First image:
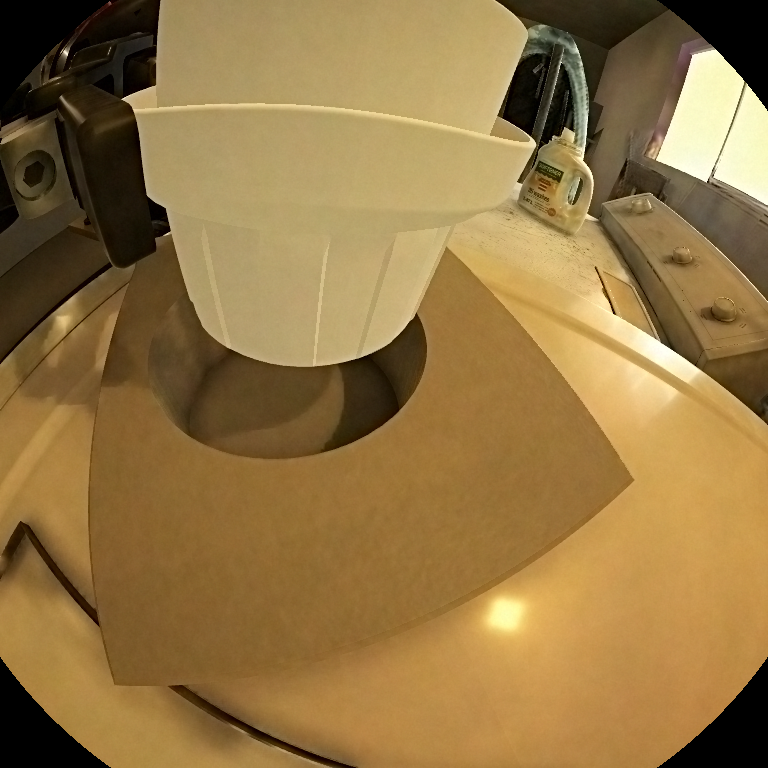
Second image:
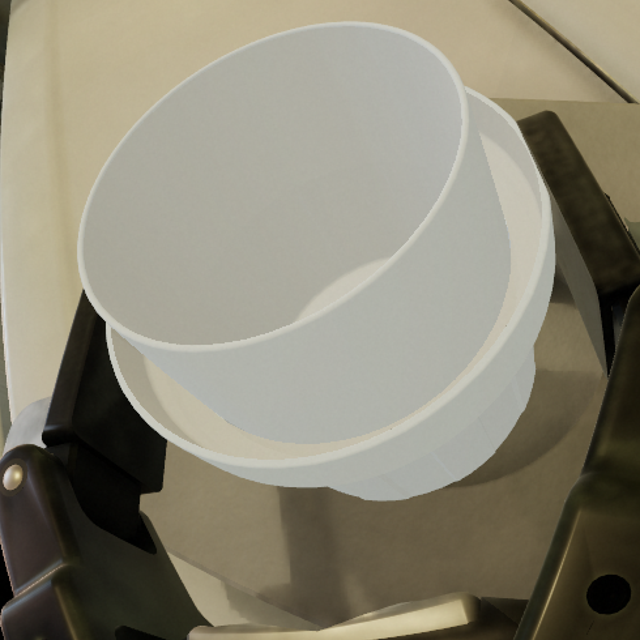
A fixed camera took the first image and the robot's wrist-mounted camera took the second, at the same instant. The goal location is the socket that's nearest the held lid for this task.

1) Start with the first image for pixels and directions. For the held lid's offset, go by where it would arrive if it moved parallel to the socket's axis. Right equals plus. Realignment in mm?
-5.5 mm

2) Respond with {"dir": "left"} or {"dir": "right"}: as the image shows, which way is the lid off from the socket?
{"dir": "right"}
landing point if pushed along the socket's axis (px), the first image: [305, 293]
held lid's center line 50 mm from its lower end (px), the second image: [297, 222]
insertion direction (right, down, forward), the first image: [-0.16, 0.62, 0.77]

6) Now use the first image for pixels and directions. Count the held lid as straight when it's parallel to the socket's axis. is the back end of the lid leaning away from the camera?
no
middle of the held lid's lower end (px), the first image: [305, 276]
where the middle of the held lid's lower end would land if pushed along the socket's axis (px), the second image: [403, 374]
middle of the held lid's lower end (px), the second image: [396, 367]

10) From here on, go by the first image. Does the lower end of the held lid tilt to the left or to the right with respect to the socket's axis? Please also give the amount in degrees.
left, 2°

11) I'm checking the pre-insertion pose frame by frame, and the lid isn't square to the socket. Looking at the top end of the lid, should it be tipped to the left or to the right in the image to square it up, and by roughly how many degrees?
To the left, about 2°
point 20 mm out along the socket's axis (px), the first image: [280, 249]

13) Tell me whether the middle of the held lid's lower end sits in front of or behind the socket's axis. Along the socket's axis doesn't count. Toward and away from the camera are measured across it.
behind

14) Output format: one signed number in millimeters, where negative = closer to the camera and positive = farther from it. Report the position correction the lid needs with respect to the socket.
-12.4
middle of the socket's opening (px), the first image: [284, 325]
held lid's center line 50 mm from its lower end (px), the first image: [332, 68]
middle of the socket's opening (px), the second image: [451, 332]
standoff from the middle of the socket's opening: 5.5 mm

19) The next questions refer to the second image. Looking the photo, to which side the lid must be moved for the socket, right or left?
Right
